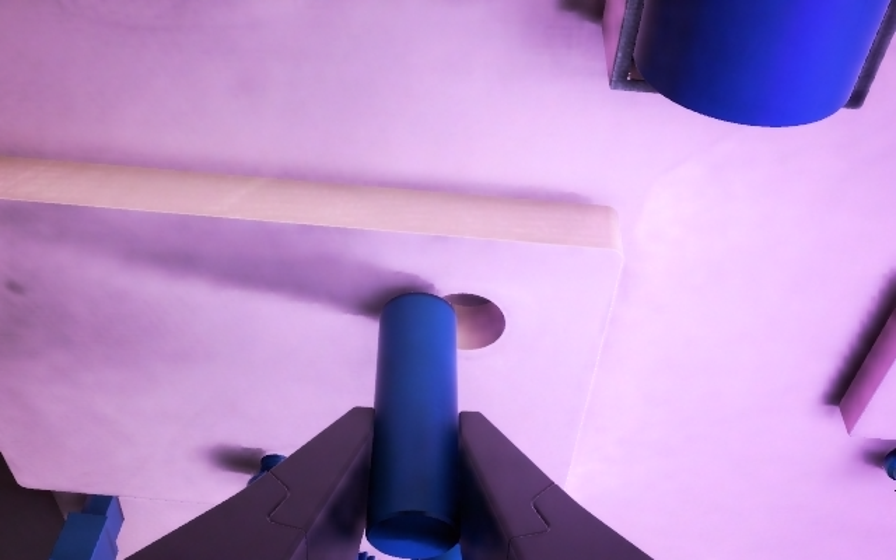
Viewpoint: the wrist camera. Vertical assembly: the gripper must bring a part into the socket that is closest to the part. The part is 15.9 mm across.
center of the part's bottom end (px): (418, 317)
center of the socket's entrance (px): (464, 322)
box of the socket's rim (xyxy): [424, 294, 504, 349]
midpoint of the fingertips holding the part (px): (424, 424)
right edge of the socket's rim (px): (504, 327)
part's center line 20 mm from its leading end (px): (416, 394)
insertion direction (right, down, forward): [0.07, -0.68, 0.73]
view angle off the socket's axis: 46 degrees
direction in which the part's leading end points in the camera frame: [-0.01, -0.71, 0.71]
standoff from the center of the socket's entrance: 3.6 mm
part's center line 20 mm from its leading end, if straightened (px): (408, 392)
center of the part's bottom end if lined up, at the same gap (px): (463, 335)
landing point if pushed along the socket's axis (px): (419, 305)

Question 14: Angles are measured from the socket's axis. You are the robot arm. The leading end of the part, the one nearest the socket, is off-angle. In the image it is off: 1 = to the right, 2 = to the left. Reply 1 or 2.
2

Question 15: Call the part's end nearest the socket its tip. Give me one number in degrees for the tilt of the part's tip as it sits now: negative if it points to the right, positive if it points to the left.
+5°

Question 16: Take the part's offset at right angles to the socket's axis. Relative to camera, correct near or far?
Far

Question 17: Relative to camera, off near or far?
Near
